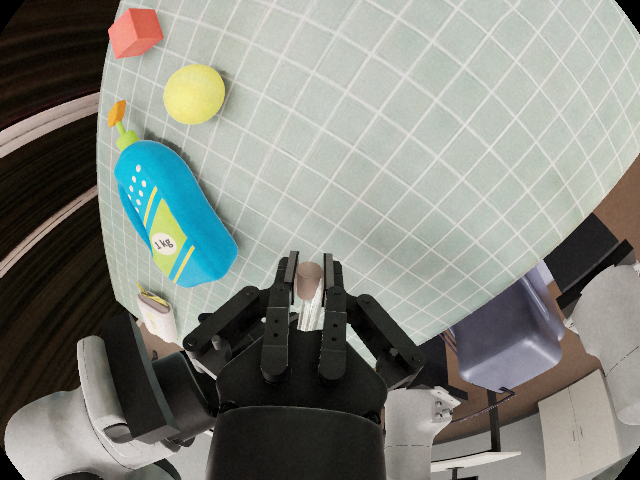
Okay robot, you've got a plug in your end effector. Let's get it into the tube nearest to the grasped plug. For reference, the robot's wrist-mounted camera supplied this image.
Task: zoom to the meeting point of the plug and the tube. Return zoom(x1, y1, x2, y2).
zoom(260, 220, 360, 320)
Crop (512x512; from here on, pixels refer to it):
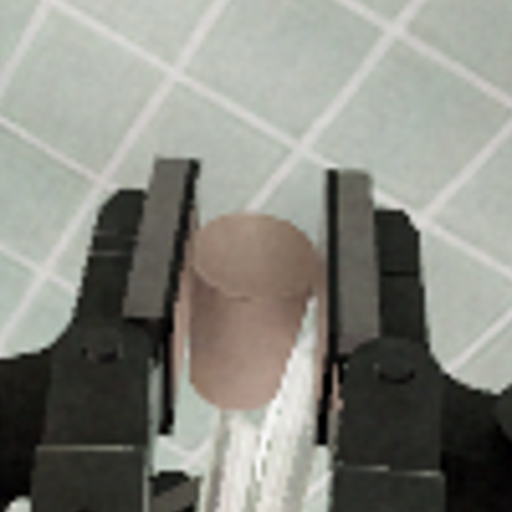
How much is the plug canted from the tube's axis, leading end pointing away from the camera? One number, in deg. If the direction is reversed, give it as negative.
-3
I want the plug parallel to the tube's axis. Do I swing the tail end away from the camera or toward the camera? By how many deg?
3° toward
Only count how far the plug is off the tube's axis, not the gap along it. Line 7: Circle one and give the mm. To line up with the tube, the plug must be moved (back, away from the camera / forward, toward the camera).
Back, away from the camera, 3.2 mm
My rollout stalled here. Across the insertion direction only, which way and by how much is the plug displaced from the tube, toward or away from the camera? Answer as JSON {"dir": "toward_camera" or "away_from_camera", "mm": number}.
{"dir": "toward_camera", "mm": 3.2}
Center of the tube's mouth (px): x=276, y=387
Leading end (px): x=235, y=377
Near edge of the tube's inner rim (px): x=268, y=426
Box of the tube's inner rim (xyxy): [225, 348, 326, 427]
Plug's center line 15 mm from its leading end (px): x=245, y=312
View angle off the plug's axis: 42°
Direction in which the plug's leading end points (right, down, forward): [-0.14, 0.80, 0.58]
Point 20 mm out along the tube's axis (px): x=293, y=307
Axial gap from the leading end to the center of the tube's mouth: 4.5 mm
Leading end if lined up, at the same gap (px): x=279, y=370
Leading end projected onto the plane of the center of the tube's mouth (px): x=232, y=394
